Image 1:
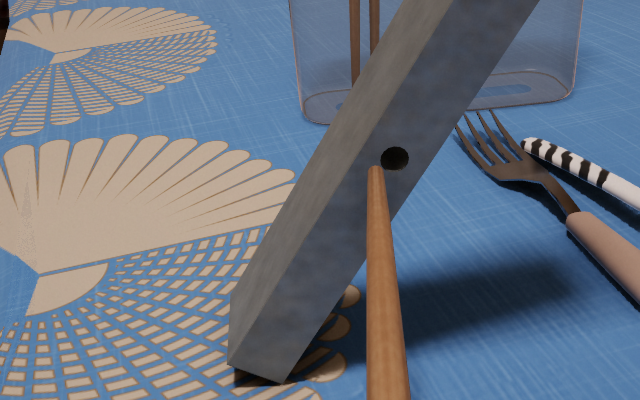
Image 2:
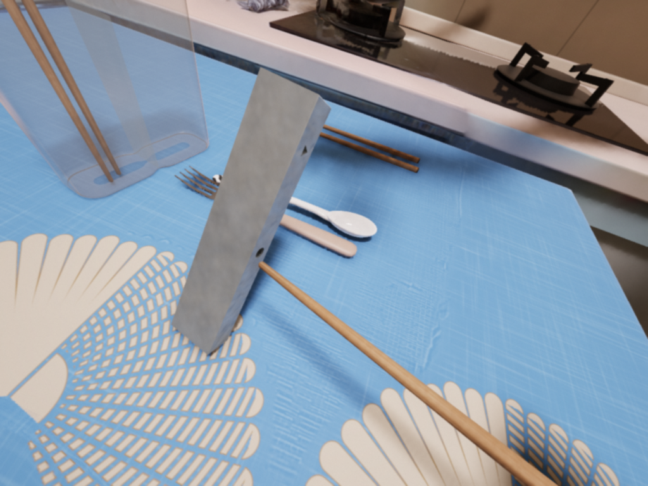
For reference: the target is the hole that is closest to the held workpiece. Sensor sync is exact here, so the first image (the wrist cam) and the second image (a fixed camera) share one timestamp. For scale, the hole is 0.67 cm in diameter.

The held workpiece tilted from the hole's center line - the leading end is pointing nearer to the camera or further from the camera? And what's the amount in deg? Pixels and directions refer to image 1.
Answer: further, 7.4°

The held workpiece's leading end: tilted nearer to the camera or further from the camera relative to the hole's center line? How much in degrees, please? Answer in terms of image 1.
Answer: further, 7.4°

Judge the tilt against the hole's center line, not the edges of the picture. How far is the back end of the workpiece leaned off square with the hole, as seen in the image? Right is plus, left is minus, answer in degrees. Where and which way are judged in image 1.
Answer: -4.9°

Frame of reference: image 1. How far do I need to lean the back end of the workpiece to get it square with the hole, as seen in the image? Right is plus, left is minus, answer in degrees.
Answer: 4.9°
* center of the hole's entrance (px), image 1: [394, 159]
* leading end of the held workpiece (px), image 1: [375, 171]
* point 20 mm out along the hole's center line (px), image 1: [410, 200]
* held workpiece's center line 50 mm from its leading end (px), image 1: [381, 281]
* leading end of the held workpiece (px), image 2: [260, 263]
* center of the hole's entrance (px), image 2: [259, 252]
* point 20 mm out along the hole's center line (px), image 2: [288, 272]
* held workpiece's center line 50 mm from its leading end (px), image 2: [333, 321]
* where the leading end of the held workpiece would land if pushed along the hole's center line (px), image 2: [253, 258]
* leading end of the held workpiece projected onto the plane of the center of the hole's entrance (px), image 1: [372, 162]

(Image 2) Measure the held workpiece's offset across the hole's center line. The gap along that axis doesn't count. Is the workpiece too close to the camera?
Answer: Yes.

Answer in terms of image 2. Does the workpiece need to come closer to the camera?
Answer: No.
